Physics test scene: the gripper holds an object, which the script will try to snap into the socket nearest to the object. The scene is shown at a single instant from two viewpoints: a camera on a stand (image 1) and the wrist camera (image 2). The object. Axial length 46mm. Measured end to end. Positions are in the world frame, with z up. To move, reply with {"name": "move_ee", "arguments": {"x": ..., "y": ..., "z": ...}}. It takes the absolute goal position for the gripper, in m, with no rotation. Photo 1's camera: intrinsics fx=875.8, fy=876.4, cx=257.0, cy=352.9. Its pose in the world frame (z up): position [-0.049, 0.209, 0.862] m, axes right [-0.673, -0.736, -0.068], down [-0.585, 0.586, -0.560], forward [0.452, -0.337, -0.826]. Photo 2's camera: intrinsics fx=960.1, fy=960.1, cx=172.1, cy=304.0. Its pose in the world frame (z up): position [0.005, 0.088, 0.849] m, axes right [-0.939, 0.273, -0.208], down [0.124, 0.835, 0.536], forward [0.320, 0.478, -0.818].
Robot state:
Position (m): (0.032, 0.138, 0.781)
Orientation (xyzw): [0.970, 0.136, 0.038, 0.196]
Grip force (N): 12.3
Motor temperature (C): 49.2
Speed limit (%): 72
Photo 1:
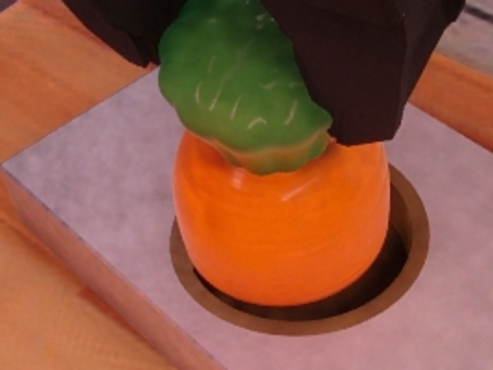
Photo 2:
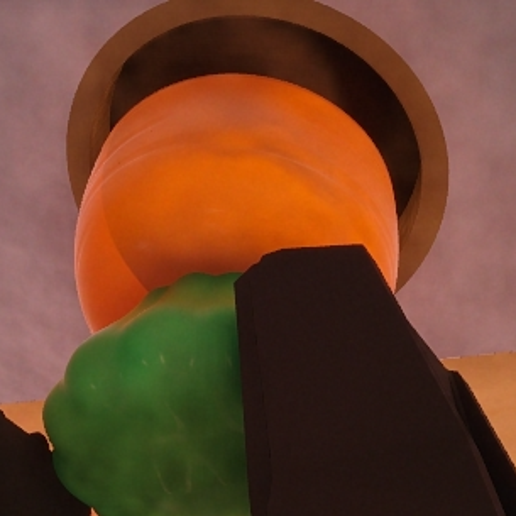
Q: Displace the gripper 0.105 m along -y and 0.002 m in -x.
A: {"name": "move_ee", "arguments": {"x": 0.030, "y": 0.033, "z": 0.781}}
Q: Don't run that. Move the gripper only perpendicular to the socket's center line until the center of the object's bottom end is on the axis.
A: {"name": "move_ee", "arguments": {"x": 0.031, "y": 0.136, "z": 0.781}}
